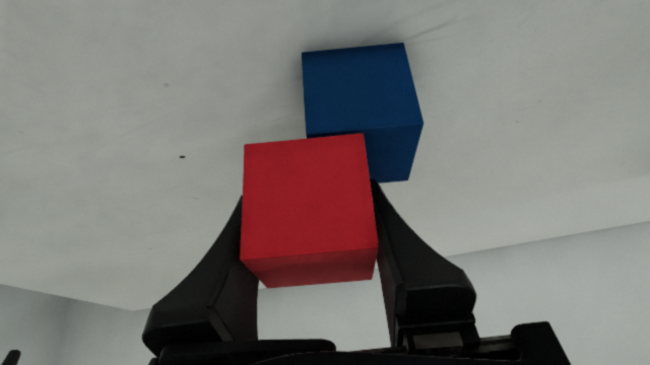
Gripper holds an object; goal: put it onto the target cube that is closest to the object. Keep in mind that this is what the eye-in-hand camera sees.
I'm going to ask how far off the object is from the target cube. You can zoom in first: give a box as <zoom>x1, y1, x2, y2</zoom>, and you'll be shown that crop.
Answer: <zoom>70, 5, 430, 365</zoom>
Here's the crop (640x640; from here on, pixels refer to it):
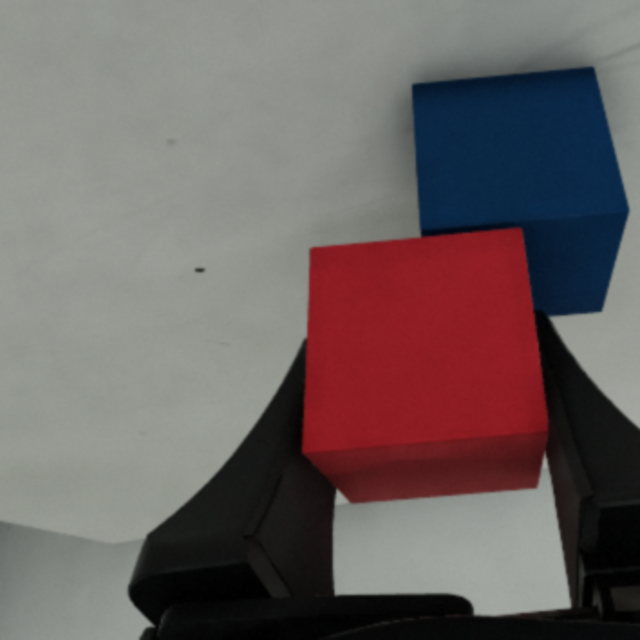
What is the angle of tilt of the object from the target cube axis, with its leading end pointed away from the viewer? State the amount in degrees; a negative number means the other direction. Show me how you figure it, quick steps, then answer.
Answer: If it were straight, the object would be seen about 58° from end-on
It's seen about 60° from end-on
Its tail end leans 60 - 58 = 2° away from the viewer, so its leading end points toward the viewer
Answer: -2
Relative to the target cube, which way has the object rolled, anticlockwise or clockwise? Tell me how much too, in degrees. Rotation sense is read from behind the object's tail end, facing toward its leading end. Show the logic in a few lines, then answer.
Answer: Across its leading end, its midline runs from (332, 296) to (519, 279)
Matched to the target cube, that would run from (332, 296) to (519, 279)
So it's rolled about 0°
Answer: 0°
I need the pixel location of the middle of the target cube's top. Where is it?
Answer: (521, 277)
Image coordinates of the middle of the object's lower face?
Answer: (425, 288)
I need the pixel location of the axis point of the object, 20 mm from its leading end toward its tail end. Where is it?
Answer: (429, 356)
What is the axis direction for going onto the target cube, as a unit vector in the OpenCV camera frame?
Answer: [-0.07, -0.87, 0.49]
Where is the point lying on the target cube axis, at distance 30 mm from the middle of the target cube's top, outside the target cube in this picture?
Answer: (536, 379)
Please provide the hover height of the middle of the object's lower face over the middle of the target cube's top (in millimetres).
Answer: 1.7 mm
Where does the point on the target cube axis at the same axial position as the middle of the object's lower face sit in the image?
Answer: (522, 282)
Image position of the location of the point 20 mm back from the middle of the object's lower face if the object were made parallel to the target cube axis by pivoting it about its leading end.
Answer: (429, 355)
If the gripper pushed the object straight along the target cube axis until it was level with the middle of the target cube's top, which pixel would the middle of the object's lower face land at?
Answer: (425, 282)
